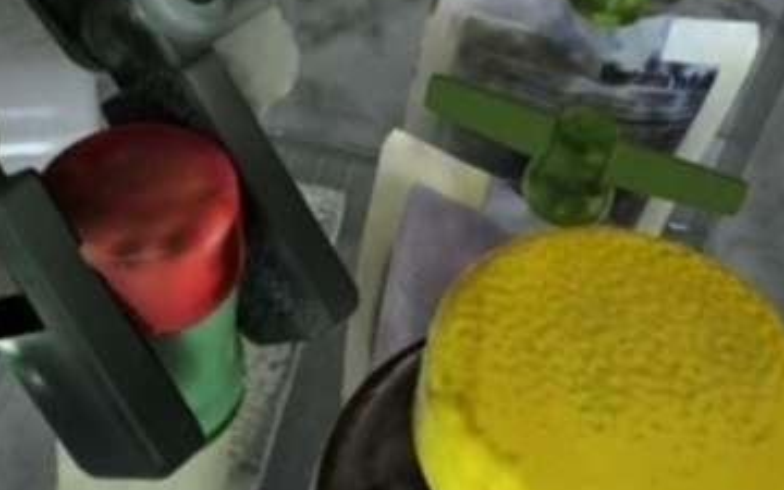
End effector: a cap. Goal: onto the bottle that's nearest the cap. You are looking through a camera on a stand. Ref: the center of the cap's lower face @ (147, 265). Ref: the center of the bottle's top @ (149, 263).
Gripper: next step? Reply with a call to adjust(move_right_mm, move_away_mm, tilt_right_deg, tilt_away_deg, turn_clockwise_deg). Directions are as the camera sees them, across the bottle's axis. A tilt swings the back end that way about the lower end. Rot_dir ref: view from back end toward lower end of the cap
adjust(0.3, 2.6, 8, -7, 0)
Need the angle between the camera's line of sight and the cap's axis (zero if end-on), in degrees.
48
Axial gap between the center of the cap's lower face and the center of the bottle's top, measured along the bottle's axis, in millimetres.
2.8 mm
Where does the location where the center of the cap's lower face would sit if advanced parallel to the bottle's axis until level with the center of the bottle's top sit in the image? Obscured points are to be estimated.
(147, 280)
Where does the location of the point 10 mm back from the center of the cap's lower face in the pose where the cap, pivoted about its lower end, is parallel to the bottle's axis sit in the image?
(148, 208)
